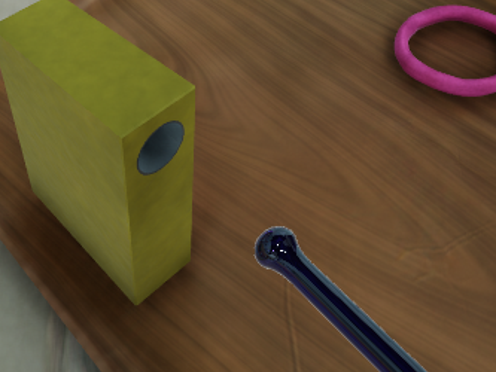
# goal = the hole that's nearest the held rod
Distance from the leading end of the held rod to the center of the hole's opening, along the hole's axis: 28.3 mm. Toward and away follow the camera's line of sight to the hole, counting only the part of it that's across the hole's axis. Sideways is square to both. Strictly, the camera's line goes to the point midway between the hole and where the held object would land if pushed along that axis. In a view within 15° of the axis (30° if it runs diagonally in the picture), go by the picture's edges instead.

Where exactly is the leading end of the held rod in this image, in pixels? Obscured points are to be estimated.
[262, 234]
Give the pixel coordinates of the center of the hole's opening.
[161, 148]
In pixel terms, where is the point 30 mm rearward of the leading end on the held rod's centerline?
[382, 351]
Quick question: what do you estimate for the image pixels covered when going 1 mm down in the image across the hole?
4.1
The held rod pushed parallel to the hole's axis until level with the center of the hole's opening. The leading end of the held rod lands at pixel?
[171, 160]
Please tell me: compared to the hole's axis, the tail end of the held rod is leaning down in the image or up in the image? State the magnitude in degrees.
Down, 5°
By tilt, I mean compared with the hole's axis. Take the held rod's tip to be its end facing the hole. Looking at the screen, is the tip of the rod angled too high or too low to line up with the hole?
Too high
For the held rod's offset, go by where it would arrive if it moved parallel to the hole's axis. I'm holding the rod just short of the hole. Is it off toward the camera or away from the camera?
It's off away from the camera.
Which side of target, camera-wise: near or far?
Far.
